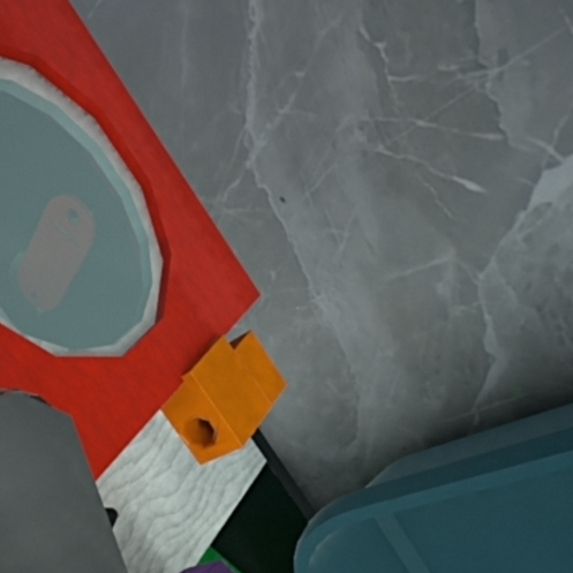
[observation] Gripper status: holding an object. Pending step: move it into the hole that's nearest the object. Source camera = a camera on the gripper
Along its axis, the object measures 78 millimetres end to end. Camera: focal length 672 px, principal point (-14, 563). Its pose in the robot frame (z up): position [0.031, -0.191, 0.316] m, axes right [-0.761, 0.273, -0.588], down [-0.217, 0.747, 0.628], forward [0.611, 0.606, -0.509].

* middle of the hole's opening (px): (198, 433)
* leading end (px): (114, 512)
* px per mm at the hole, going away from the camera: 2.7
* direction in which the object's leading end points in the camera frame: [0.77, -0.48, 0.42]
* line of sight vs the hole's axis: 40°
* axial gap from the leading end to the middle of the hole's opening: 47 mm
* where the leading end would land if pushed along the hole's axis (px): (189, 422)
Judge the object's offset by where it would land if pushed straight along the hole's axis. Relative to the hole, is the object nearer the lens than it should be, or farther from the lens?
Nearer
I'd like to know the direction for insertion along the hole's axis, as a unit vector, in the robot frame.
[0.00, 0.00, -1.00]
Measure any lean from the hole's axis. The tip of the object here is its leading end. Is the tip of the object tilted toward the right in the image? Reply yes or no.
yes
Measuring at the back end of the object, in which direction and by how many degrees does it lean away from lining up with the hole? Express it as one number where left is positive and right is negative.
+14°
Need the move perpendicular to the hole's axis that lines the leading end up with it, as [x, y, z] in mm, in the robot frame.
[-2.4, 3.7, 0.0]
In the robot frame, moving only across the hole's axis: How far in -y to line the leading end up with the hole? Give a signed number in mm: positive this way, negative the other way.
-4
